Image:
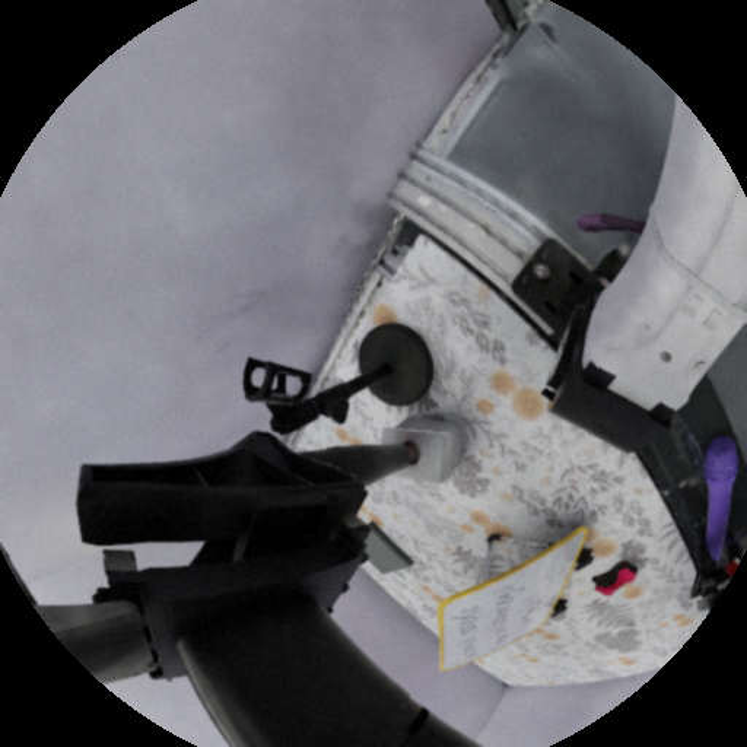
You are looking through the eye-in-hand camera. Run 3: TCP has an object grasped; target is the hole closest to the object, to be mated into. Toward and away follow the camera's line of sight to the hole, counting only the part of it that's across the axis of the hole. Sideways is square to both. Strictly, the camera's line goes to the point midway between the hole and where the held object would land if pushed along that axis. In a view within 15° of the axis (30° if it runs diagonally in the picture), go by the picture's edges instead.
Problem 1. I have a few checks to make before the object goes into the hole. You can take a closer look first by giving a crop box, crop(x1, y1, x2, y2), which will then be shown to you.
crop(310, 380, 460, 530)
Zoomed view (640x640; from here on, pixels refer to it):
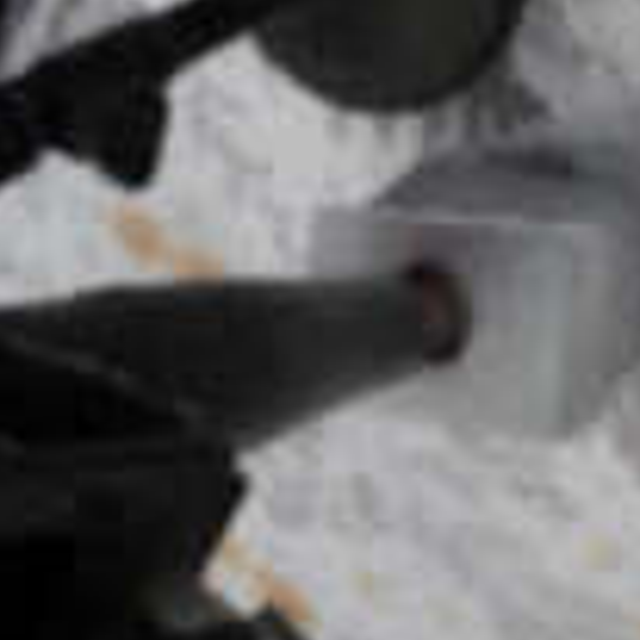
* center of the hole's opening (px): x=414, y=317

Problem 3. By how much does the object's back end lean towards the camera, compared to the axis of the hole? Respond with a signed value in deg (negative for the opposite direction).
-1
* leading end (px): x=392, y=326

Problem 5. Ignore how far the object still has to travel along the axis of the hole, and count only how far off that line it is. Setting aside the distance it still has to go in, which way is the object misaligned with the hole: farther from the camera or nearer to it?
Farther

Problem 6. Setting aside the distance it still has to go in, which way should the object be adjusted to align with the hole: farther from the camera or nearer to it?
Nearer
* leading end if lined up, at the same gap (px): x=410, y=318

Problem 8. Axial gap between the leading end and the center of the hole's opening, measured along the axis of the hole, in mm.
Unclear from this far: roughly 0 to 30 mm. A closer look would settle it.
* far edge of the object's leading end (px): x=351, y=337
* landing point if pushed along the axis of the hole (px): x=395, y=325
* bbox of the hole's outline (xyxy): [359, 257, 471, 377]
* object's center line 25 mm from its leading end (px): x=350, y=337
